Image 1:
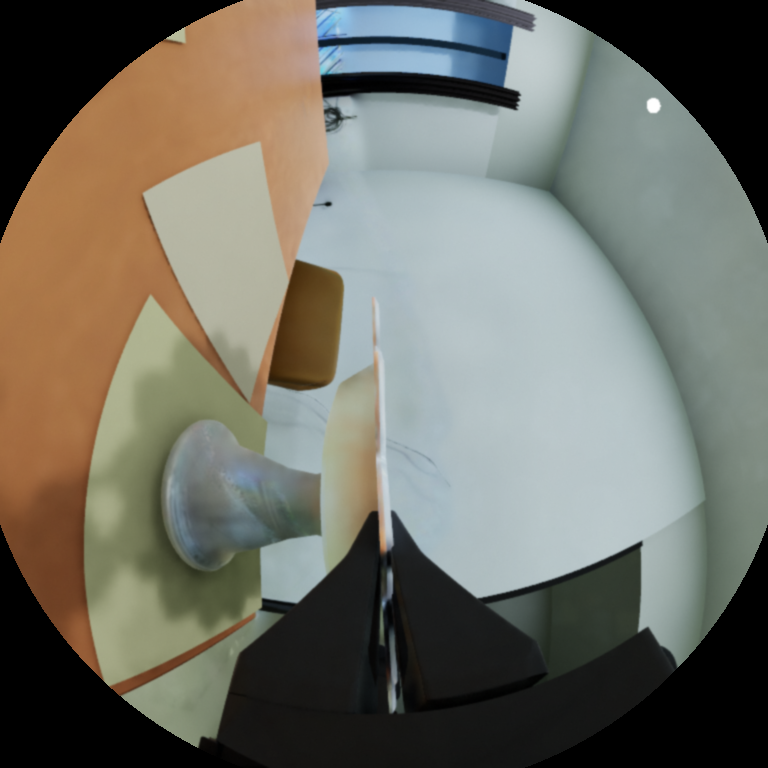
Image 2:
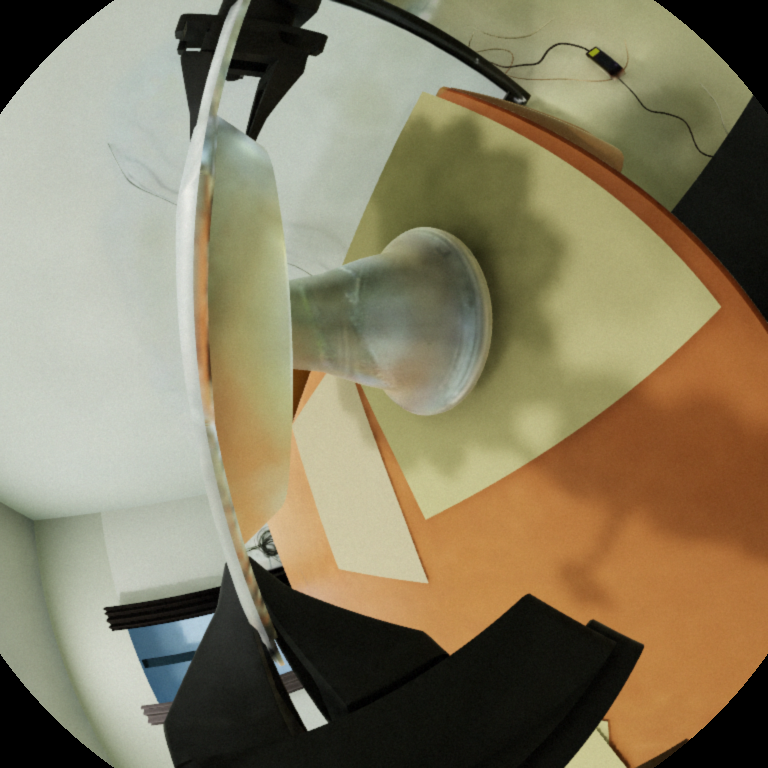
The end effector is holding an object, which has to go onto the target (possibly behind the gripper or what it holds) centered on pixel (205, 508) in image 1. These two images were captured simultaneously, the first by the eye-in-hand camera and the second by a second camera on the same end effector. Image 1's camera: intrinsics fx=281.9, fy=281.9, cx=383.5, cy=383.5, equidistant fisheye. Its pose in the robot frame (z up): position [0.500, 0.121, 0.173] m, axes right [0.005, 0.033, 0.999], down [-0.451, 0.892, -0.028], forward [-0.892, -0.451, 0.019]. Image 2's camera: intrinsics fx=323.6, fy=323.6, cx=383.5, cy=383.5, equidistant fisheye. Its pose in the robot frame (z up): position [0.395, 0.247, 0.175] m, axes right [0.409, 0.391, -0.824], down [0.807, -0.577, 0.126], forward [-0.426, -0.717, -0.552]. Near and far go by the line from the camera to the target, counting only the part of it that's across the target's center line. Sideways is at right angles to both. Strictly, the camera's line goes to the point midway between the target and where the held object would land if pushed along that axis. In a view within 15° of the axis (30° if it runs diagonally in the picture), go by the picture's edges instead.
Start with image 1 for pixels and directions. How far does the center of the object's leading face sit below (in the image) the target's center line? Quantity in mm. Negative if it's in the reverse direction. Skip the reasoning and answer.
-13.1

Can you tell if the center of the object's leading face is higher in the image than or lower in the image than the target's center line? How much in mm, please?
Higher, 13.1 mm

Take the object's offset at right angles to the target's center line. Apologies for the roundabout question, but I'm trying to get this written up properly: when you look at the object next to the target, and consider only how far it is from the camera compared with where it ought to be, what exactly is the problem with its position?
It's too close to the camera

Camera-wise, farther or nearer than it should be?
Nearer

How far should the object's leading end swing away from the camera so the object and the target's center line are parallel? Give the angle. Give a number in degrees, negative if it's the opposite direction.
1
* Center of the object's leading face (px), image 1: [209, 495]
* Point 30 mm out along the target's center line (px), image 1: [231, 512]
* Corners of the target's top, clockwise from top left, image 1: [150, 293], [268, 422], [262, 607], [106, 688]
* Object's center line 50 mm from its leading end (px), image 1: [256, 501]
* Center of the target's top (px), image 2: [430, 298]
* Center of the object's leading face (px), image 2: [418, 321]
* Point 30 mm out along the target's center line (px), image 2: [399, 297]
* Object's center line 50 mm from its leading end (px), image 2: [361, 321]
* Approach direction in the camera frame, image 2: [0.82, -0.13, 0.55]
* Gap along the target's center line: 11.7 mm
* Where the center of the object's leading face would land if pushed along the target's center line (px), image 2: [430, 321]
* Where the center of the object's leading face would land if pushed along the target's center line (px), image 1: [200, 494]
